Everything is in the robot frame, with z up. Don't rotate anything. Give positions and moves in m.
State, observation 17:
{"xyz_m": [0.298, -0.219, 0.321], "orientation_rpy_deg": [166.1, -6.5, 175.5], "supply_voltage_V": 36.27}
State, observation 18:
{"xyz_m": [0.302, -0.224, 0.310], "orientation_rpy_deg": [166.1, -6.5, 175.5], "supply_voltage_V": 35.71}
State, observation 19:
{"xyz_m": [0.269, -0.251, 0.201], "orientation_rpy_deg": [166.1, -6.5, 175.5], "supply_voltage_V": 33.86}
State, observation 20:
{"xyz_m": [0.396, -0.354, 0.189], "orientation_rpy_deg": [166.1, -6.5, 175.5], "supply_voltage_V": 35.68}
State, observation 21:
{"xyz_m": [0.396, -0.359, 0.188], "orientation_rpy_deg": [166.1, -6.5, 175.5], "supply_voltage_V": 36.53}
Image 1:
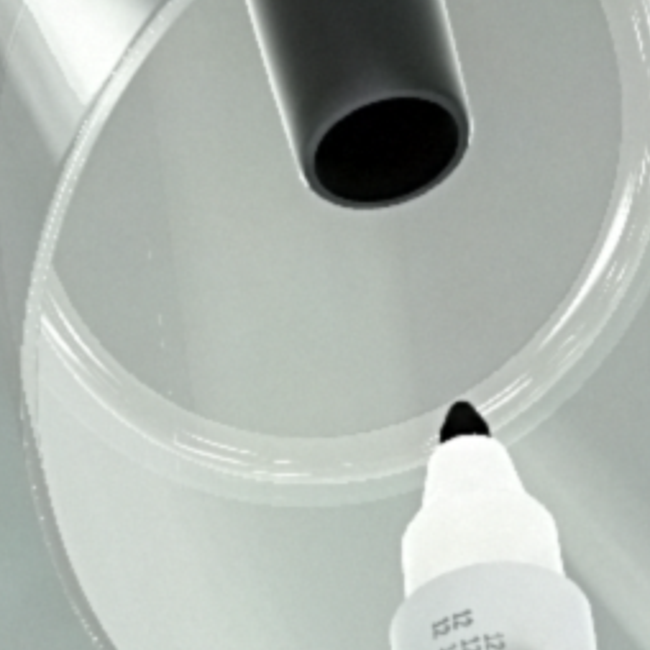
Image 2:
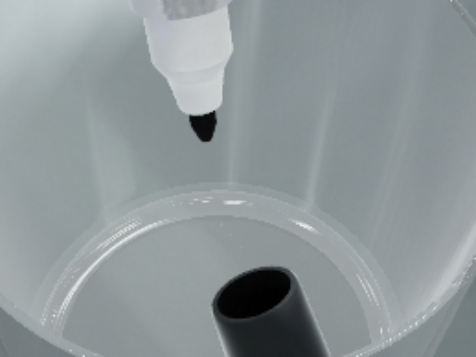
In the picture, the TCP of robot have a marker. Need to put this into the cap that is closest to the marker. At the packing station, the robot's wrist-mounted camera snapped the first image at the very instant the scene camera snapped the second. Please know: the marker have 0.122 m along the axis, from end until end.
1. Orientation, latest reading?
[166.1, -6.5, 175.5]

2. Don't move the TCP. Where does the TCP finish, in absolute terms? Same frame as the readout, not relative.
[0.396, -0.359, 0.188]
